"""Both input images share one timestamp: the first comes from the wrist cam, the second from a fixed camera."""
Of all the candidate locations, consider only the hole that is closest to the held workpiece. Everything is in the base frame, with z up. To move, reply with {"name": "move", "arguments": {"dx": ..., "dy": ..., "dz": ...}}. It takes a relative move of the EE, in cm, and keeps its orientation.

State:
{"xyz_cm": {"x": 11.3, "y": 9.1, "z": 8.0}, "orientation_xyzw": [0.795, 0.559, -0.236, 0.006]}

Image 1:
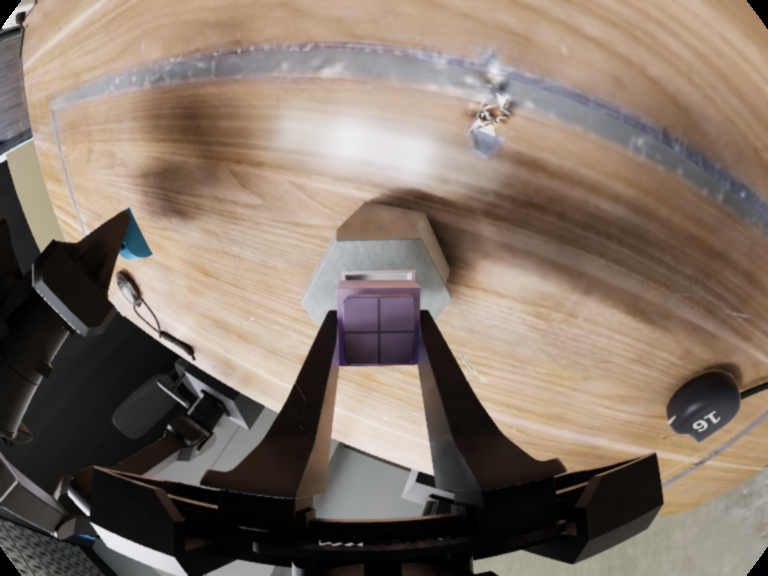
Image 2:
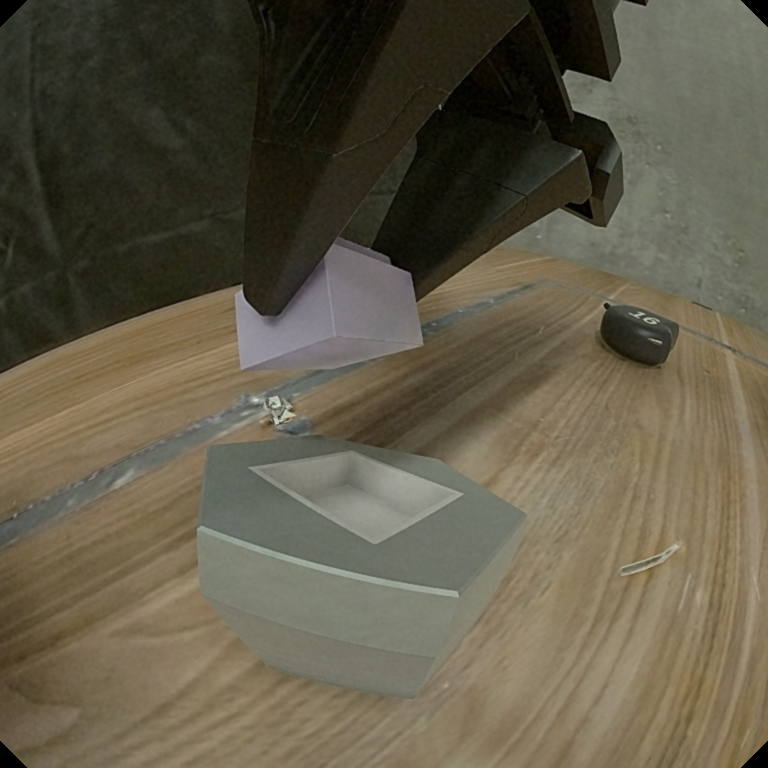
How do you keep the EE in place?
{"name": "move", "arguments": {"dx": 0.0, "dy": 0.0, "dz": 0.0}}
